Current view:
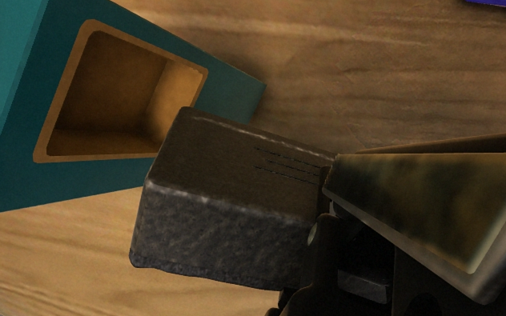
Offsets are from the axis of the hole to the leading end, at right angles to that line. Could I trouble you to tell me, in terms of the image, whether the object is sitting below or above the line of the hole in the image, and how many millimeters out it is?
Below, 16 mm
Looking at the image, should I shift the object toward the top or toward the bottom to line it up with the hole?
Shift it toward the top of the image.
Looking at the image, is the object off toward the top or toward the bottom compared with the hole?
It's off toward the bottom of the image.
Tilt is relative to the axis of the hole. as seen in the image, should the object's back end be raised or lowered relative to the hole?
it should be lowered.
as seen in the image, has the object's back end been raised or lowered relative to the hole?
it's been raised.
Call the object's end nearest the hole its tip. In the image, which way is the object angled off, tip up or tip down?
Tip down
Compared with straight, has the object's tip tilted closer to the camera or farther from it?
Closer to the camera.
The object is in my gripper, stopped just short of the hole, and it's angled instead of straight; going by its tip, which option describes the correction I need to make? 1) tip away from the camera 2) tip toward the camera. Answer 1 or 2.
1
